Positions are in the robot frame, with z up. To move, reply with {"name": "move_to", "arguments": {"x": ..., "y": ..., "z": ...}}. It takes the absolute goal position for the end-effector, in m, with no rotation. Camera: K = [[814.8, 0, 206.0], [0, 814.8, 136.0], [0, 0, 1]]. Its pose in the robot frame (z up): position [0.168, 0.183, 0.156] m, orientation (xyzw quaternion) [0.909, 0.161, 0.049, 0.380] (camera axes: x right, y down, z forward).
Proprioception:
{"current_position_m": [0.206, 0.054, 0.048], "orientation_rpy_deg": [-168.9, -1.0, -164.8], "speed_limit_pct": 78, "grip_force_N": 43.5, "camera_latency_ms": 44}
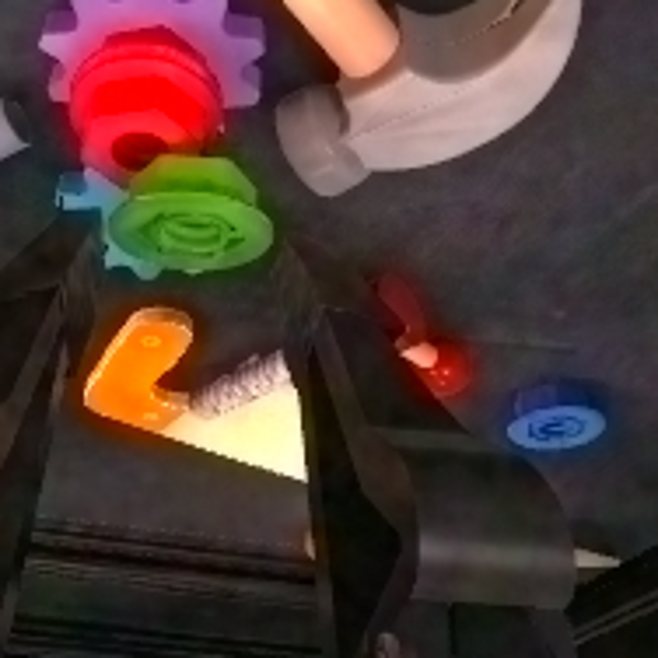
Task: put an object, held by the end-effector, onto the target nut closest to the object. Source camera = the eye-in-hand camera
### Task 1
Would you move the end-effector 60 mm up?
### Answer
{"name": "move_to", "arguments": {"x": 0.206, "y": 0.054, "z": 0.108}}
